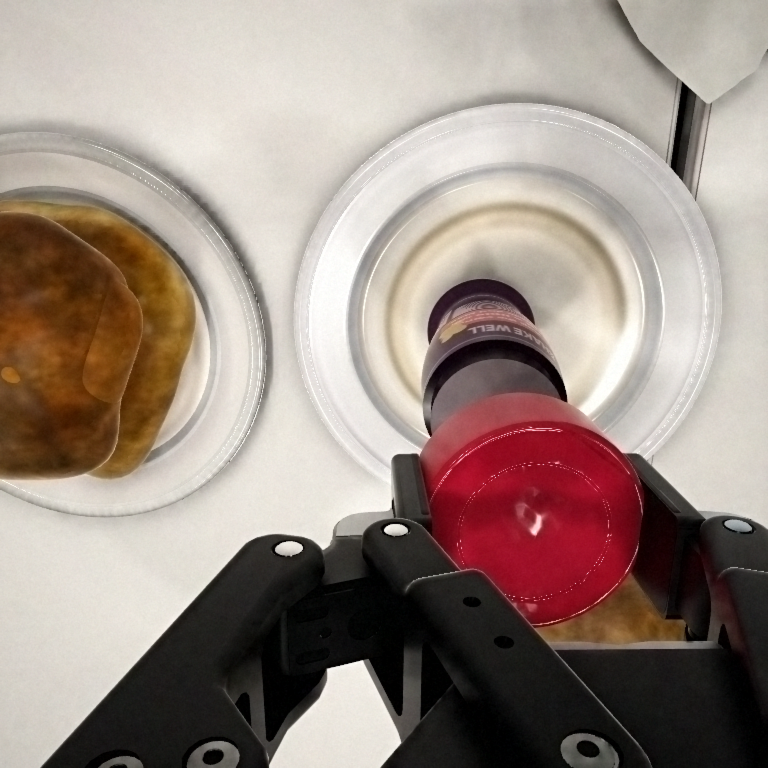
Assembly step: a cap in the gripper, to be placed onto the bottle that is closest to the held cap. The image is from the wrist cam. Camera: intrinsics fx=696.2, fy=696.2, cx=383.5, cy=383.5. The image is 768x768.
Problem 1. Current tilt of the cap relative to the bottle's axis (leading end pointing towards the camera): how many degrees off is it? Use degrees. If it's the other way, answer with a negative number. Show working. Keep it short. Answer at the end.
Leading end at [513, 489]
20 mm back along its center line: [533, 531]
If it were straight, that would be at [522, 535]
The difference has a component of 2.0 px towards the camera
At about 4.06 px/mm, that's 2.0 / 4.06 = 0.5 mm
Its rear end leans asin(0.5 / 20) = 1° that way, so its leading end points away from the camera
=> -1
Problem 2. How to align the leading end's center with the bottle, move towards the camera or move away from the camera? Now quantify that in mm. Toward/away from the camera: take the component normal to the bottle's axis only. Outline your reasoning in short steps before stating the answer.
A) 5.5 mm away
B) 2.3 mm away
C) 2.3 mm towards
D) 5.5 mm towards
Leading end at [513, 489], bottle at [496, 422]
Gap along the axis ≈ 54.5 mm
Pushed straight on, it lands at [497, 405]
Its miss has a component of 16.2 px towards the camera
Scale that way ≈ 2.93 px/mm
Offset = 16.2 / 2.93 = 5.5 mm
=> A
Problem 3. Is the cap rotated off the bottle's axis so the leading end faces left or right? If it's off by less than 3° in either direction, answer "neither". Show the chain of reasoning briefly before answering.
Leading end at [513, 489]
20 mm back along its center line: [533, 531]
If it were straight, that would be at [522, 535]
The difference has a component of 11.5 px right
At about 4.75 px/mm, that's 11.5 / 4.75 = 2.4 mm
Its rear end leans asin(2.4 / 20) = 7° that way, so its leading end points left
=> left
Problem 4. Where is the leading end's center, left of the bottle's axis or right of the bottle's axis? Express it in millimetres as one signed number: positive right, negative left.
1.1
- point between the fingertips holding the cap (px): [511, 486]
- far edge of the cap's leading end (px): [530, 577]
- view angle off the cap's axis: 29°
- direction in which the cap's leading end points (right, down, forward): [-0.03, -0.30, 0.95]
